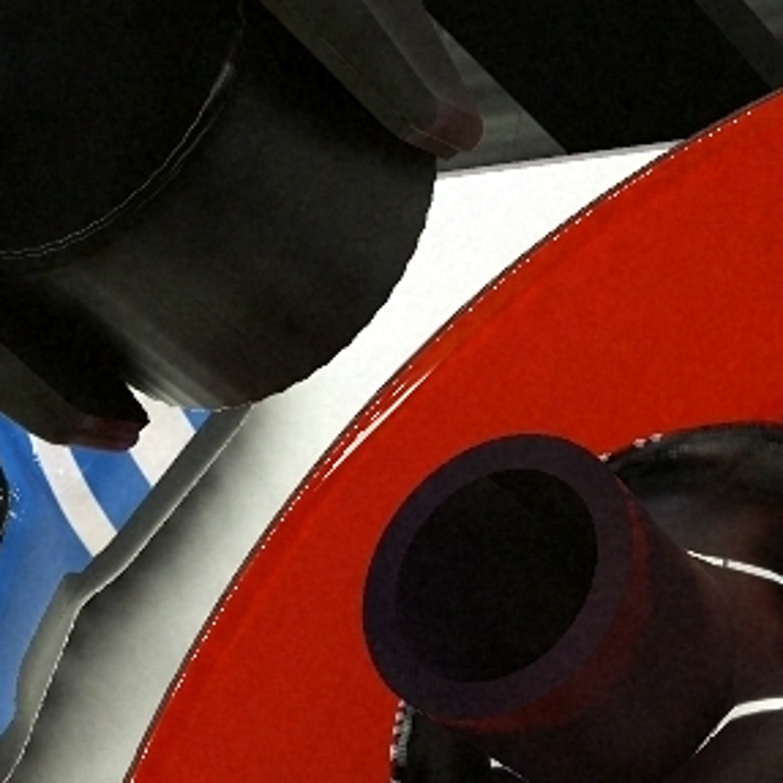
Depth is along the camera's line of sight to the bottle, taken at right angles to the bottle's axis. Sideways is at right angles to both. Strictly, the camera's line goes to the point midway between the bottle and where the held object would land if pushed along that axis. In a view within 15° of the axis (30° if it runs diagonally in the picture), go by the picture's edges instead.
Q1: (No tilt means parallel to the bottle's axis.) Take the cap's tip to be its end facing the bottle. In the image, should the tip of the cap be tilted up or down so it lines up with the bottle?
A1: down
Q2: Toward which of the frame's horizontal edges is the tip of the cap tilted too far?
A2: Toward the top edge
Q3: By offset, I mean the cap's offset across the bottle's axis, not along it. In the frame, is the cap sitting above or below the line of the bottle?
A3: Above
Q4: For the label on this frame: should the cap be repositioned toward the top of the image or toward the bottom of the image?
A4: Bottom
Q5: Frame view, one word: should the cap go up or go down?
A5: down
